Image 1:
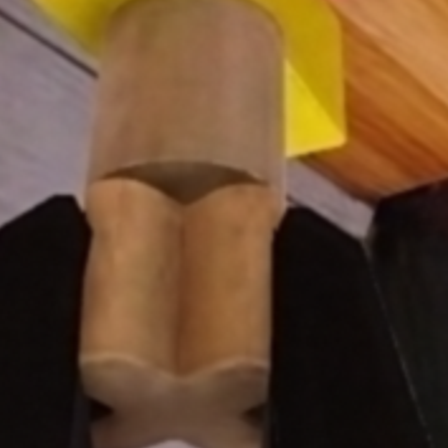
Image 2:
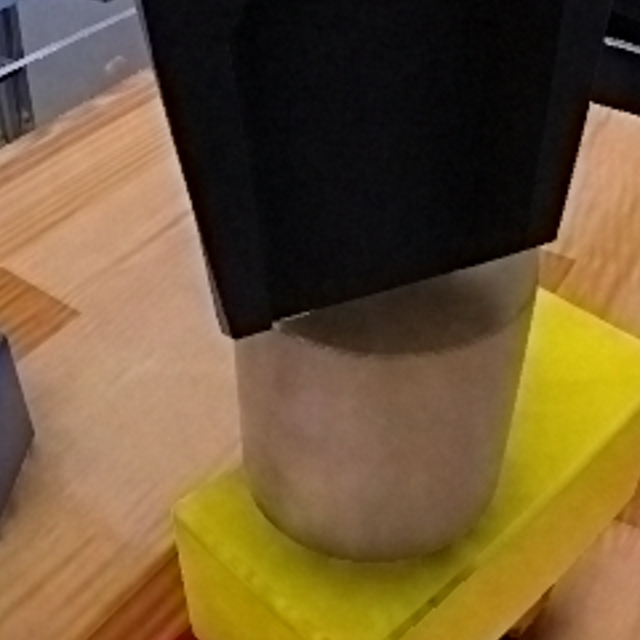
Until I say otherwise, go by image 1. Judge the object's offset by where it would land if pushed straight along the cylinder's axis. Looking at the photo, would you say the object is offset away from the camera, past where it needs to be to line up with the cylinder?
No
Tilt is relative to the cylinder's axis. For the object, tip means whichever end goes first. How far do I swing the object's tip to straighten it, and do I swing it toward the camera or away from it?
8°, toward the camera
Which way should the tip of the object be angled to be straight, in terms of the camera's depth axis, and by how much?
Toward the camera, 8°
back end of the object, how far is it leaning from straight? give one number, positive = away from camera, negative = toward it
-8°
